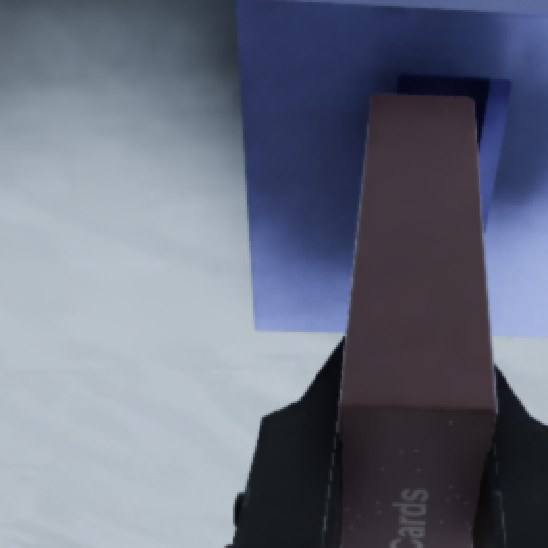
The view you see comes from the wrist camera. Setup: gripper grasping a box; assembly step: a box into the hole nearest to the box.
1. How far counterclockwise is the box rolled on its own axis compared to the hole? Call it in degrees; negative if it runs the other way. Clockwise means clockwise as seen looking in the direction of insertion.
+1.7

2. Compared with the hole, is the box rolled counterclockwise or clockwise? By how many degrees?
counterclockwise, 1.7 degrees

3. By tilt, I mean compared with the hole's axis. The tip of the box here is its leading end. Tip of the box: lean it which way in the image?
Left

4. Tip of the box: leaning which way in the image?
Right

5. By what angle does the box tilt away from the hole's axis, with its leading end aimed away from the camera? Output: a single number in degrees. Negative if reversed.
+1.0

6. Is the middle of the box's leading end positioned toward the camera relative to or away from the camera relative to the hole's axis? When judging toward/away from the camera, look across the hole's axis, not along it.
toward

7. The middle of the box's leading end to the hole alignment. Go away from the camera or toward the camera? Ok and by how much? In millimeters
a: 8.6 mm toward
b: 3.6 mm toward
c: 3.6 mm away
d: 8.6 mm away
c

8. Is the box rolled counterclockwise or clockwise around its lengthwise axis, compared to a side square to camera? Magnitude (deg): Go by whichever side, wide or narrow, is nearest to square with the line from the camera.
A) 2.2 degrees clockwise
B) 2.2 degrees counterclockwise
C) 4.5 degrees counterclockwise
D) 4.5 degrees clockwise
A

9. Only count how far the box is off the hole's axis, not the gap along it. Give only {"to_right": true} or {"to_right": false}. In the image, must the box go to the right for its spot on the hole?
{"to_right": true}
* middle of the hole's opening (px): (441, 186)
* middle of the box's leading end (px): (415, 199)
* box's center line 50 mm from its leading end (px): (412, 349)
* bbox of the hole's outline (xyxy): [382, 74, 512, 278]
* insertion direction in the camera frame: [-0.04, -0.69, 0.73]
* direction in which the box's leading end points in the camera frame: [0.03, -0.68, 0.73]
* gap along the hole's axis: 9.3 mm
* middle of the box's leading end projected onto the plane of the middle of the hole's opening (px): (413, 177)
